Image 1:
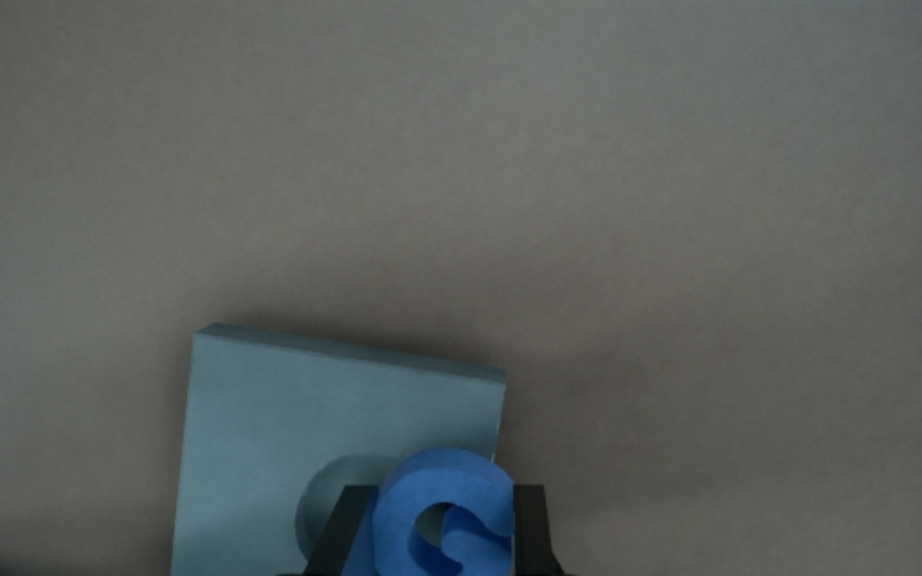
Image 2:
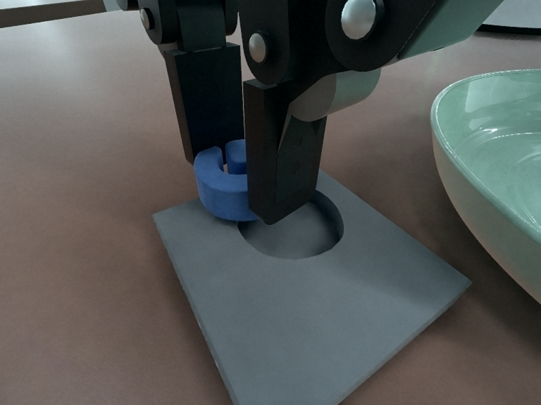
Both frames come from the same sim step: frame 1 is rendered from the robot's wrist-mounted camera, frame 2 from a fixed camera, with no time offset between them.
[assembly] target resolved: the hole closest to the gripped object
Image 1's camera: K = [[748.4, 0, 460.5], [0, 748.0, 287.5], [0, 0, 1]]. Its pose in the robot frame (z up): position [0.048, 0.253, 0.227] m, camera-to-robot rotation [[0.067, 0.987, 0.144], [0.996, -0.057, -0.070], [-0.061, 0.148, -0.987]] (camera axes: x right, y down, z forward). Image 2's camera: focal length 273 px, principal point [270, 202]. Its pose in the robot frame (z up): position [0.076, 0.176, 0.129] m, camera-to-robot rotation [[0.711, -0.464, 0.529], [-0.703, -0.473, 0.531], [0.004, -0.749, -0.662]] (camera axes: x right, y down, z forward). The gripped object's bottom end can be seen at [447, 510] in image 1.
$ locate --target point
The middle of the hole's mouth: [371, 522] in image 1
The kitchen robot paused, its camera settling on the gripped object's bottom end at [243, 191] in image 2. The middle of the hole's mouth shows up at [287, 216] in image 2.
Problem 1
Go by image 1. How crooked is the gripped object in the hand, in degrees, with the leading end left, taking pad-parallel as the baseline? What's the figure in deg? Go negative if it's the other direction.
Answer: 0
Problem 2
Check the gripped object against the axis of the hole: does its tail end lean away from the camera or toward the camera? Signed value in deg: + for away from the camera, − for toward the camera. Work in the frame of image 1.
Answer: 1
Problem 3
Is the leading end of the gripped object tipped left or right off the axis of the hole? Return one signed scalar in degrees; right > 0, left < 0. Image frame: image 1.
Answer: -1
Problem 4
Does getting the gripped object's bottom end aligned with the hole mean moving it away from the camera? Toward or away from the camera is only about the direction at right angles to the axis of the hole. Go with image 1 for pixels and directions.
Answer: Yes
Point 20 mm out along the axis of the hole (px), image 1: [353, 567]
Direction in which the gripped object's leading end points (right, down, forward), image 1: [0.05, -0.17, 0.98]
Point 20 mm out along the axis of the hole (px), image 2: [291, 166]
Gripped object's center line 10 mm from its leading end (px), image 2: [242, 167]
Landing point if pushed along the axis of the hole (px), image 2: [244, 196]
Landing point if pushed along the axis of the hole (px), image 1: [448, 505]
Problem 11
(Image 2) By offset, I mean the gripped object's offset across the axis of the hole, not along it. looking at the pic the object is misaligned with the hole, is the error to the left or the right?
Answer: to the left
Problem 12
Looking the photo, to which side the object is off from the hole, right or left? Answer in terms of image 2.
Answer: Left
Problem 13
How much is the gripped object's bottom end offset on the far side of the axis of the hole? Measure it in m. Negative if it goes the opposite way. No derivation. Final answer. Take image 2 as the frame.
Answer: 0.011
